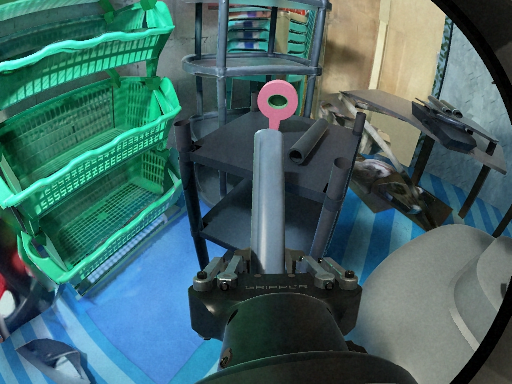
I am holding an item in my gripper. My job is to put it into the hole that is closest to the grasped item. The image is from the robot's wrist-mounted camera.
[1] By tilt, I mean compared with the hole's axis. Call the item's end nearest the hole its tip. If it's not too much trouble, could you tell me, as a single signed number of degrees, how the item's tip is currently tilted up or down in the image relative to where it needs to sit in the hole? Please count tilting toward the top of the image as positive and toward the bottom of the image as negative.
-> +29°
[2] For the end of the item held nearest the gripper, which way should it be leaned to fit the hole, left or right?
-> left
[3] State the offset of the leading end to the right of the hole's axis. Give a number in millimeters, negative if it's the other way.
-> 0.3
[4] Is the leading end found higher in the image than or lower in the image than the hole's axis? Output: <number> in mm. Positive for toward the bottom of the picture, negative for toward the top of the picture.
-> -3.1
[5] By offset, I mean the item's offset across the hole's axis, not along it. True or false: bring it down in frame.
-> True
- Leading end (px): (268, 135)
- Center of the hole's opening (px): (277, 101)
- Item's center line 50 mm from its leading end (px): (268, 172)
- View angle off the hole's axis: 15°
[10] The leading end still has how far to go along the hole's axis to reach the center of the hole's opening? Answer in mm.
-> Can't tell exactly when looking along the axis: probably 162 to 208 mm. A look from the side would settle it.
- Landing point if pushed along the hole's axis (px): (277, 100)
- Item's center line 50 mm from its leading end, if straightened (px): (263, 154)
